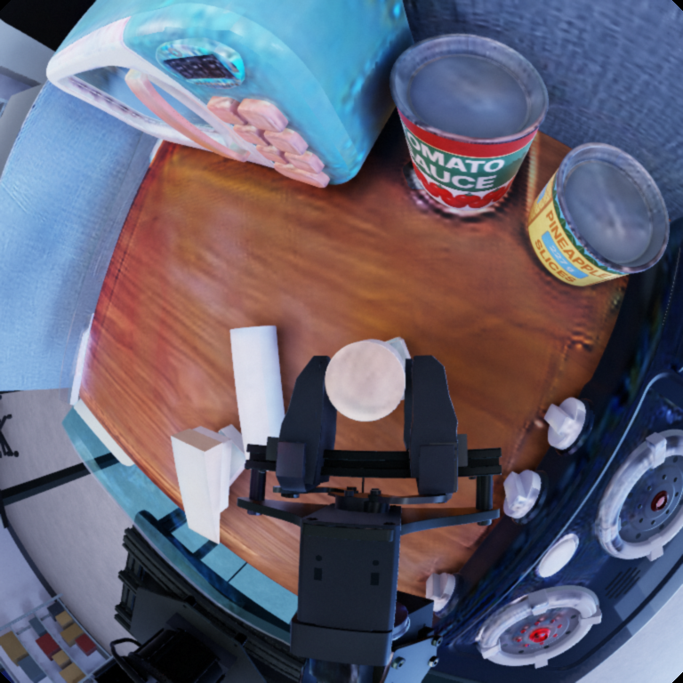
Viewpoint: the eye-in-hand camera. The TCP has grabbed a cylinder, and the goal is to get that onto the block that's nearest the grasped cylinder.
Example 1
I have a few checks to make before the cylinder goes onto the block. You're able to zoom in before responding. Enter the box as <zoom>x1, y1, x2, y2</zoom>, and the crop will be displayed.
<zoom>310, 290, 480, 460</zoom>
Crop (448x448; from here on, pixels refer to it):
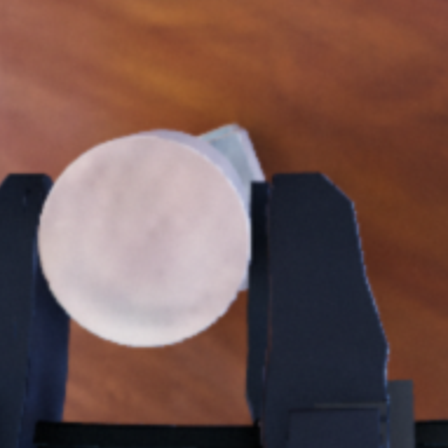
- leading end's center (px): (162, 217)
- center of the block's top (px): (189, 229)
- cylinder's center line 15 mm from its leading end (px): (153, 229)
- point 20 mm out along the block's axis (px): (171, 247)
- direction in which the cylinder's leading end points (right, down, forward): [0.18, -0.03, 0.98]
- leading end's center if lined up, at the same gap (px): (172, 245)
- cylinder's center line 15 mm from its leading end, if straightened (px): (143, 230)
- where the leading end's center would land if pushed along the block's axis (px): (180, 203)

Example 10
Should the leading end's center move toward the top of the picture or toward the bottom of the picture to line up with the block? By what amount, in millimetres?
down, 5 mm

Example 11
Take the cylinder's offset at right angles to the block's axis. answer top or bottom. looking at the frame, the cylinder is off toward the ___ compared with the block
top

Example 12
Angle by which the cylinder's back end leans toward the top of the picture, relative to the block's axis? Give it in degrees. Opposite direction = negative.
1

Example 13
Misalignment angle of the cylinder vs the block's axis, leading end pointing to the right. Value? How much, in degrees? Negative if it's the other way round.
-6

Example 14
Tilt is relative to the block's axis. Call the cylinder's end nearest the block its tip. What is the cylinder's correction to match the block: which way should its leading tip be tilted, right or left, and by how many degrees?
Right, 6 degrees
